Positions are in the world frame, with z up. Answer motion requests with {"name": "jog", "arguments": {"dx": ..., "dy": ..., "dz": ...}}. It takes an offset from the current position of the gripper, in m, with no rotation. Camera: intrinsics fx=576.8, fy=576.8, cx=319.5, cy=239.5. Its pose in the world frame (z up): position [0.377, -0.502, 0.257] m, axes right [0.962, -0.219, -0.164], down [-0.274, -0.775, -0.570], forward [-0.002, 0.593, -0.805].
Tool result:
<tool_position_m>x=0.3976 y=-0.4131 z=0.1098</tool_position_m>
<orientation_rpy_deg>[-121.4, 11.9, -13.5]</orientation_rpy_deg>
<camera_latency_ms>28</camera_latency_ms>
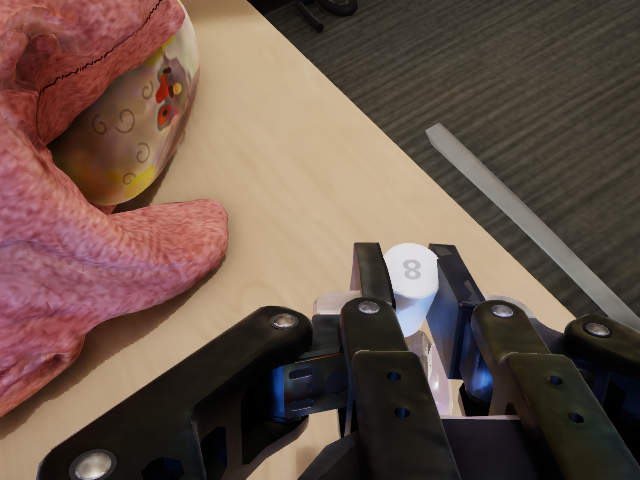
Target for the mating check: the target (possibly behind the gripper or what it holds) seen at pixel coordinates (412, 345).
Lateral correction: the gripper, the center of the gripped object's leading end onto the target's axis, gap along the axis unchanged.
{"name": "jog", "arguments": {"dx": 0.0046, "dy": 0.0018, "dz": 0.0000}}
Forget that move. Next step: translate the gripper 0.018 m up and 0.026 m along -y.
{"name": "jog", "arguments": {"dx": 0.0000, "dy": -0.0260, "dz": 0.0180}}
